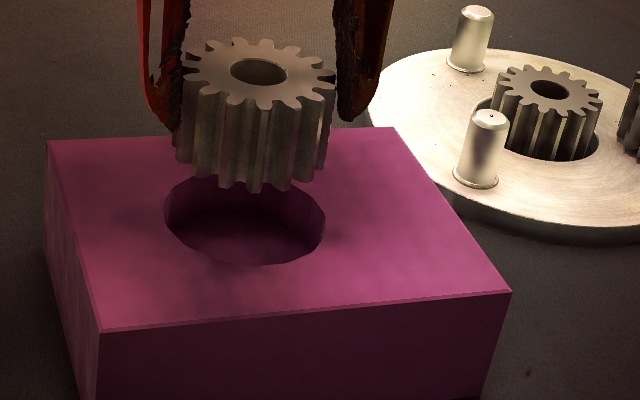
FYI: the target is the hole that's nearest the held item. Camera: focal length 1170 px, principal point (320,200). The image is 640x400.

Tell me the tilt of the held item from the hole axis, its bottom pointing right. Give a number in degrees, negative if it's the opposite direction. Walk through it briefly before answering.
Bottom at (248,152)
20 mm back along its center line: (256,87)
If it were straight, that would be at (257,88)
The difference has a component of 1.5 px left
At about 3.77 px/mm, that's 1.5 / 3.77 = 0.4 mm
Its top leans asin(0.4 / 20) = 1° that way, so its bottom points right
Answer: 1
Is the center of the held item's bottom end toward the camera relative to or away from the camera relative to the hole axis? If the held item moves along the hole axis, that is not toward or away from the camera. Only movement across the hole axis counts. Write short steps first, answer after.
Bottom at (248,152), hole at (245,215)
Gap along the axis ≈ 19.7 mm
Pushed straight in, it lands at (240,211)
Its miss has a component of 3.5 px away from the camera
Scale that way ≈ 1.99 px/mm
Offset = 3.5 / 1.99 = 1.8 mm
Answer: away
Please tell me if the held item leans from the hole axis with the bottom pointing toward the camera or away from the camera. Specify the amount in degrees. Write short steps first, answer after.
If it were straight, the held item would be seen about 59° from end-on
It's seen about 60° from end-on
Its top leans 60 - 59 = 1° away from the camera, so its bottom points toward the camera
Answer: 1° toward
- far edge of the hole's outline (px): (251,171)
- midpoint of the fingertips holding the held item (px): (256,123)
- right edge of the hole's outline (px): (327,227)
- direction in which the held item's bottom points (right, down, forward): [-0.13, 0.83, 0.53]
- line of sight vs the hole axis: 56°
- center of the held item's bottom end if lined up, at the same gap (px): (254,156)
